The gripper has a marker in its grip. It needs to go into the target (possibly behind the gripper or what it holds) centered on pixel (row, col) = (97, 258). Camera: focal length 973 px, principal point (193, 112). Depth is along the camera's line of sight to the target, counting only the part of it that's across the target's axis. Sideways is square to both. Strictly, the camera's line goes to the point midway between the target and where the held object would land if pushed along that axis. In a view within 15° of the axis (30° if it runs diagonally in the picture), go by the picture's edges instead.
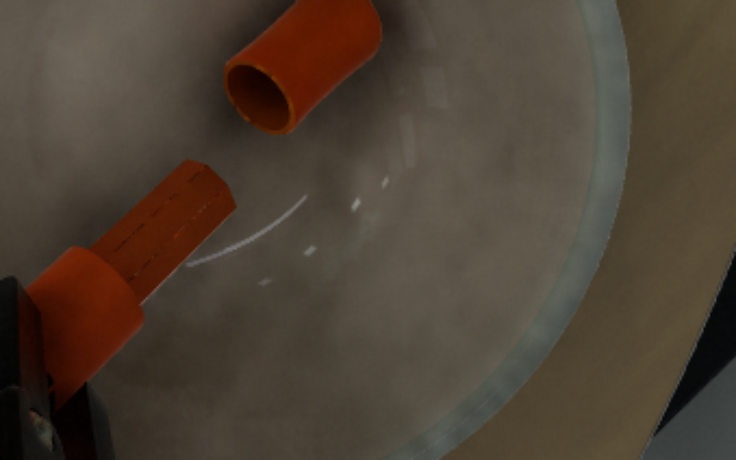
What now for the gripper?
Move the marker 6 mm up in the image and 5 mm closer to the camera. Then slide it straight in.
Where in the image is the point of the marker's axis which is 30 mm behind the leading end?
(92, 299)
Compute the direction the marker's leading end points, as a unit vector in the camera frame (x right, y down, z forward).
[0.64, -0.57, 0.51]
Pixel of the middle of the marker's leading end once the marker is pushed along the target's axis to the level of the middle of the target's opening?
(268, 130)
